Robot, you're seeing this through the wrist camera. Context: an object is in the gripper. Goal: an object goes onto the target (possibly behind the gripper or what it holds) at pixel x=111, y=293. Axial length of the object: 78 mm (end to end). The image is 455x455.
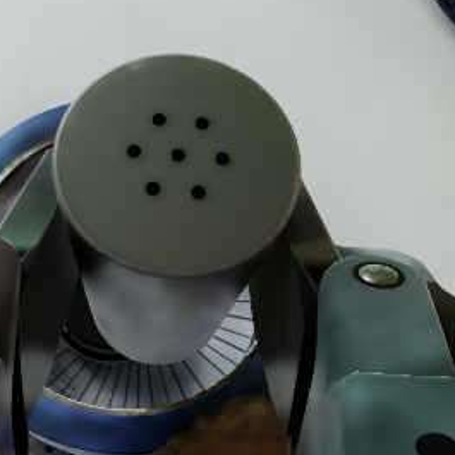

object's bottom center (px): (157, 299)
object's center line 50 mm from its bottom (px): (167, 230)
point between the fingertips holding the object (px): (169, 209)
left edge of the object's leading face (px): (91, 294)
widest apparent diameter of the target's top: 116 px
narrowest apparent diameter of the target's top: 106 px
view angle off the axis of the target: 18 degrees
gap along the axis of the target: 12.6 mm
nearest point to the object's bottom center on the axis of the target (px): (110, 276)
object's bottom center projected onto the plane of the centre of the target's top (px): (154, 314)

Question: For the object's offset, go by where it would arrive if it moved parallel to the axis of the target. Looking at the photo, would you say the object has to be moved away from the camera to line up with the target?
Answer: Yes

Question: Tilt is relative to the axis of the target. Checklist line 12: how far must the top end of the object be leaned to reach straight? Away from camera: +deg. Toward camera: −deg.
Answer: 5°

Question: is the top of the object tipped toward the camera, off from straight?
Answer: yes

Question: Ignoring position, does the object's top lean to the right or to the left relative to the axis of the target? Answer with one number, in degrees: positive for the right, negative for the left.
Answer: -1

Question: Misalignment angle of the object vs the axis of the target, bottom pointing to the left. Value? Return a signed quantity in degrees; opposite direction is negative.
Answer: -1

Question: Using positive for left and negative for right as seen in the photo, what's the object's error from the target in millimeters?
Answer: -11.4 mm

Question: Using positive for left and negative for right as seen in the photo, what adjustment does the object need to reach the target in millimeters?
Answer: +11.4 mm
